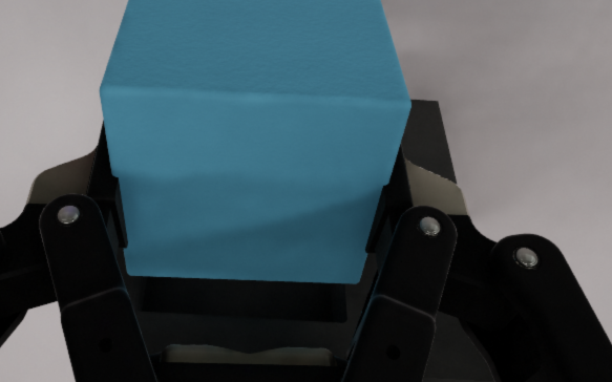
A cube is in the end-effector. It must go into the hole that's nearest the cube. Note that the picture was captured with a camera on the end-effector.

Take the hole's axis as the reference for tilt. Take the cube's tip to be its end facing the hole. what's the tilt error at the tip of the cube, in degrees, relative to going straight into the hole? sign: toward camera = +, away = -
+7°

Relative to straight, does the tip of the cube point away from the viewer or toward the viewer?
toward

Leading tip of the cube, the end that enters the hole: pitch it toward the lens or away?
Away

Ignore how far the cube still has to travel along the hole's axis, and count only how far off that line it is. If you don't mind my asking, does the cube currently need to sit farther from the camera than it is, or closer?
farther
